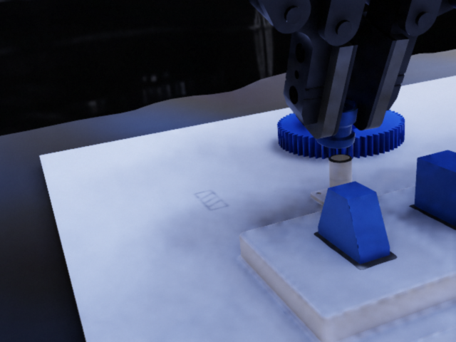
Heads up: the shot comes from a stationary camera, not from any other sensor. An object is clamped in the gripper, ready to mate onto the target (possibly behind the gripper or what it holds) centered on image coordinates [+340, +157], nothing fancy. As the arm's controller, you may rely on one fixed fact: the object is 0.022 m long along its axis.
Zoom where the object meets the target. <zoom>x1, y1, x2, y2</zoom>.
<zoom>280, 110, 380, 210</zoom>
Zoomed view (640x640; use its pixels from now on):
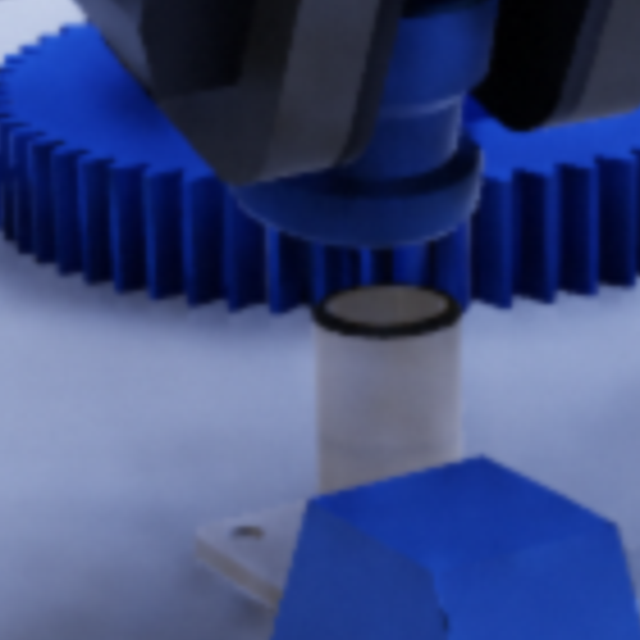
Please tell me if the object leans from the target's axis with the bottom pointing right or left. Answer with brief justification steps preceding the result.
Bottom at (349, 192)
10 mm back along its center line: (369, 41)
If it were straight, that would be at (345, 29)
The difference has a component of 23.0 px right
At about 17.65 px/mm, that's 23.0 / 17.65 = 1.3 mm
Its top leans asin(1.3 / 10) = 7° that way, so its bottom points left
So: Left
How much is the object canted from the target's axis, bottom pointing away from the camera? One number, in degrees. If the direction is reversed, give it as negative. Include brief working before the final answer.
If it were straight, the object would be seen about 73° from end-on
It's seen about 62° from end-on
Its top leans 73 - 62 = 11° towards the camera, so its bottom points away from the camera
So: 11
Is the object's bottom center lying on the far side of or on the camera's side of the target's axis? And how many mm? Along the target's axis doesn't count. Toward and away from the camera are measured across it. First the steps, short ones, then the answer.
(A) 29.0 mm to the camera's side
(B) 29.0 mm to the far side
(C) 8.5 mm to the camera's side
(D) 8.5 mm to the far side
Bottom at (349, 192), target at (386, 304)
Gap along the axis ≈ 4.1 mm
Pushed straight on, it lands at (351, 258)
Its miss has a component of 47.2 px away from the camera
Scale that way ≈ 5.53 px/mm
Offset = 47.2 / 5.53 = 8.5 mm
So: D
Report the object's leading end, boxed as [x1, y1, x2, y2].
[223, 135, 476, 254]
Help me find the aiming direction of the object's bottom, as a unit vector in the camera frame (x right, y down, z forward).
[-0.01, 0.85, 0.53]
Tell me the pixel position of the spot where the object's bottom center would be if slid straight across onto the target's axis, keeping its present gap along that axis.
(385, 236)
